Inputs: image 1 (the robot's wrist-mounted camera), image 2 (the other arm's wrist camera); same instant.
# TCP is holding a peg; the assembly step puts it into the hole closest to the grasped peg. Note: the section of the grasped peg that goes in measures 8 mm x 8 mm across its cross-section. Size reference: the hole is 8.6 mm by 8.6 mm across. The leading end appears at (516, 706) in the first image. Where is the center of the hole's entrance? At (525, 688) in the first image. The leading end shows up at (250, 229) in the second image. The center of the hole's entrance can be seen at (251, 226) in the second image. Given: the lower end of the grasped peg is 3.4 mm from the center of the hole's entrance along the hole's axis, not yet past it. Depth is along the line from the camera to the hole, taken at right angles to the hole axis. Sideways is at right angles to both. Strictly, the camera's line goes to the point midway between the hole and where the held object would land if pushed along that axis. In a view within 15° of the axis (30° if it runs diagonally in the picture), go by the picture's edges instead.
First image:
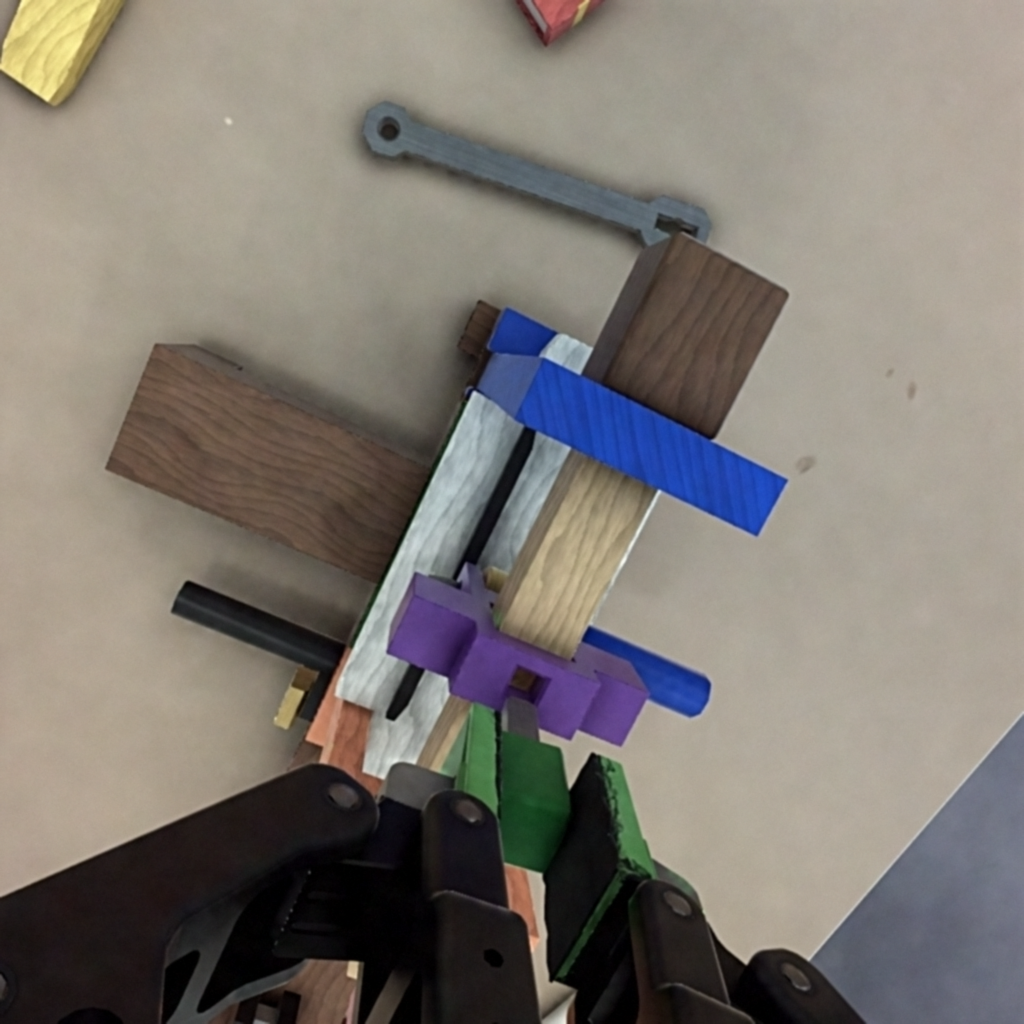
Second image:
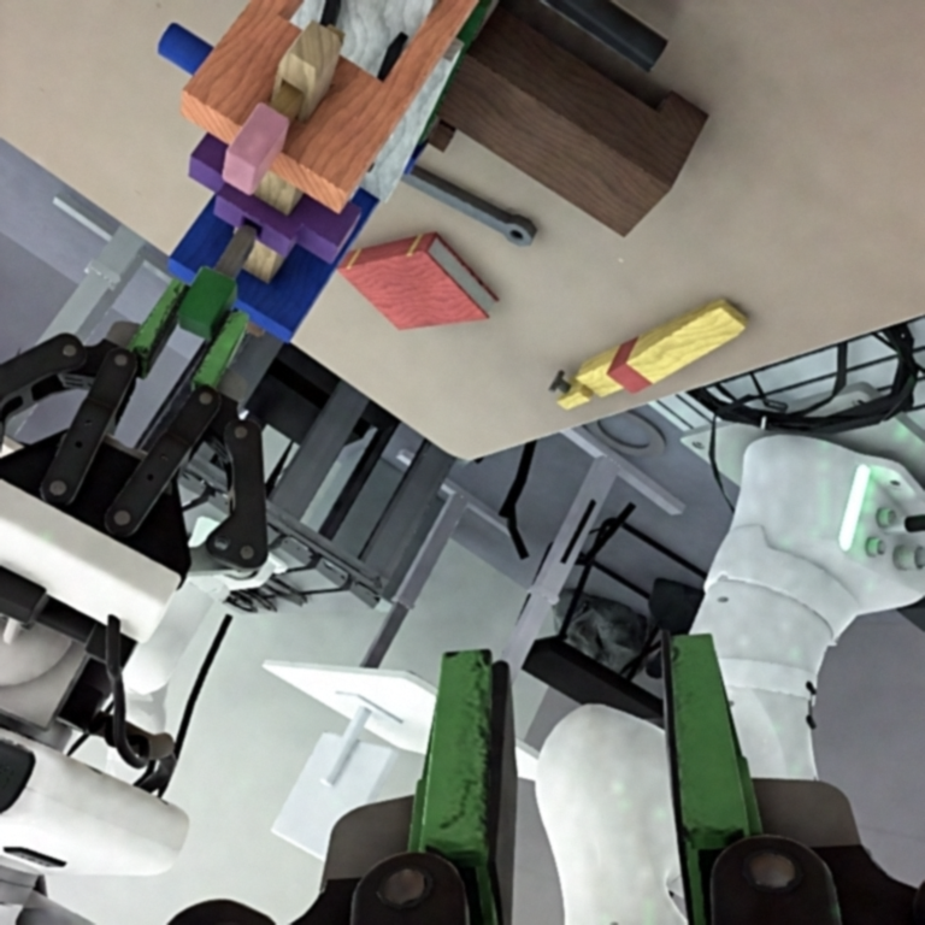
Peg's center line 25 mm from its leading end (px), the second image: (224, 275)
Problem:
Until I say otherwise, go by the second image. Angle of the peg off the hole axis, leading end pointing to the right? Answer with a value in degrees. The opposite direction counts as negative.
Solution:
-3.6
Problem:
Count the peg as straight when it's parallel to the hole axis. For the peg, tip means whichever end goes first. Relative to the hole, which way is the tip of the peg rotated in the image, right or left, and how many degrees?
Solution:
Left, 3.6 degrees
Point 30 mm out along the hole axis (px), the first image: (541, 746)
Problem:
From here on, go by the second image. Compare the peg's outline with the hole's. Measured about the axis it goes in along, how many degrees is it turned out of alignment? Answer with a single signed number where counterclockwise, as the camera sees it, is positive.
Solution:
+7.2 degrees
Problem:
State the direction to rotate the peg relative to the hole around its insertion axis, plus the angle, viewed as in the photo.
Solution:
clockwise, 7.2°
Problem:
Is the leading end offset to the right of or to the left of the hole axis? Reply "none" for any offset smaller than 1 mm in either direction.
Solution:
none
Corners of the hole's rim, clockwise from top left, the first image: (517, 666), (549, 679), (533, 710), (501, 697)
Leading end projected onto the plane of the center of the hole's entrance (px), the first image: (514, 701)
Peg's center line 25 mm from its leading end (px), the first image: (518, 759)
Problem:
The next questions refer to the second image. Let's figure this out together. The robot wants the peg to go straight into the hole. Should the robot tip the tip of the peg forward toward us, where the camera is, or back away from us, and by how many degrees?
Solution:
Forward toward us, 3.7 degrees.
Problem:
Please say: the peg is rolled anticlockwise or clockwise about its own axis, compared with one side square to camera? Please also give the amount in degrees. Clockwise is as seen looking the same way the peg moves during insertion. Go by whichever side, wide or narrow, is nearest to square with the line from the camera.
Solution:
Hard to tell from this view: somewhere between 4.0° anticlockwise and 34.0° anticlockwise. I'd look again from closer, or from another side.
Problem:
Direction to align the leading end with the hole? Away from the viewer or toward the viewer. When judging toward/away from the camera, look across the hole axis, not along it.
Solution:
Away
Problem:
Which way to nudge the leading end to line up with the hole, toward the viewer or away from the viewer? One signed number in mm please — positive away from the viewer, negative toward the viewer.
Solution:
4.3
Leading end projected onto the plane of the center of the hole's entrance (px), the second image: (254, 223)
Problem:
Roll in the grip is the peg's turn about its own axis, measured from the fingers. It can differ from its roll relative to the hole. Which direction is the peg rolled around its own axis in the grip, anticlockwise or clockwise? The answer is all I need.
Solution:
Anticlockwise
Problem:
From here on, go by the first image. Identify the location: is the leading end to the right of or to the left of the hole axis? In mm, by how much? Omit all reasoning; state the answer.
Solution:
Left, 3.5 mm
